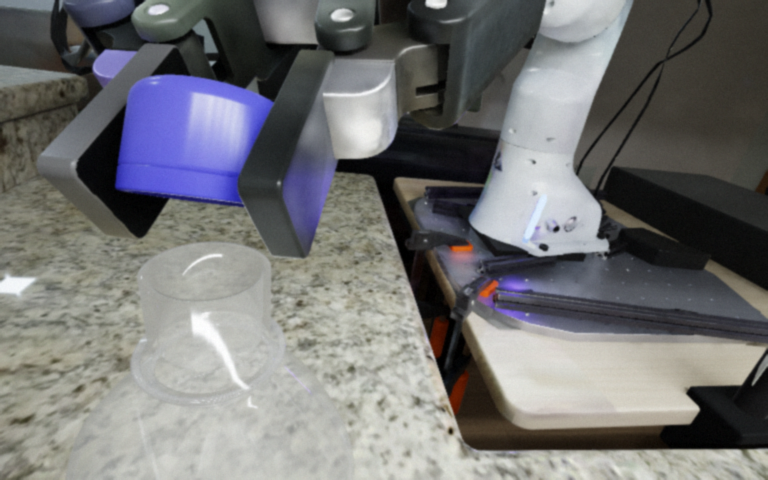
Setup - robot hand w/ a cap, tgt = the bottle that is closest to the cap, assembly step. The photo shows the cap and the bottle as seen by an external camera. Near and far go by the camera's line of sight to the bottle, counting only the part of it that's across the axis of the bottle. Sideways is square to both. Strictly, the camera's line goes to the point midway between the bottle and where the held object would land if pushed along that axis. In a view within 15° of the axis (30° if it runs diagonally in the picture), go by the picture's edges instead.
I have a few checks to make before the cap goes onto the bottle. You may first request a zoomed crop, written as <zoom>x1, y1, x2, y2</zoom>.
<zoom>40, 0, 420, 380</zoom>
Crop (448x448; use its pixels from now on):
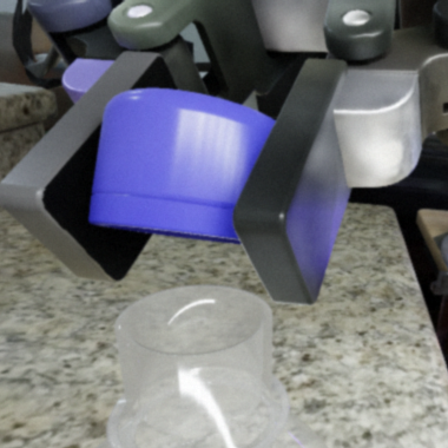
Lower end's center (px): [196, 237]
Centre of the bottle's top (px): [198, 317]
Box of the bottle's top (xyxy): [114, 284, 273, 360]
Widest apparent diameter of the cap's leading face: 202 px
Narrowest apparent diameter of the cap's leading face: 6 px
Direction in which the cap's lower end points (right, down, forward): [-0.11, 0.99, 0.01]
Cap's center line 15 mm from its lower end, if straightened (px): [191, 145]
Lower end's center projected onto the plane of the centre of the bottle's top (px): [201, 312]

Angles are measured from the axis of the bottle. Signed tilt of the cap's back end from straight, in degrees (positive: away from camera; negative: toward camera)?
+24°

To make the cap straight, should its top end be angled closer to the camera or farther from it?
It should be angled closer to the camera.

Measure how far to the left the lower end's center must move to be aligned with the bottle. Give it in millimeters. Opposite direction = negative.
1

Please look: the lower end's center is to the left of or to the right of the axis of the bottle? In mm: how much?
Right, 1 mm

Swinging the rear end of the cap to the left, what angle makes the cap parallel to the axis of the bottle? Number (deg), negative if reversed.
9

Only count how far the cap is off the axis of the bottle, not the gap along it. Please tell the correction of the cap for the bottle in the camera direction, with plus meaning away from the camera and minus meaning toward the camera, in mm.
-2 mm

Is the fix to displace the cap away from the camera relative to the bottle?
No
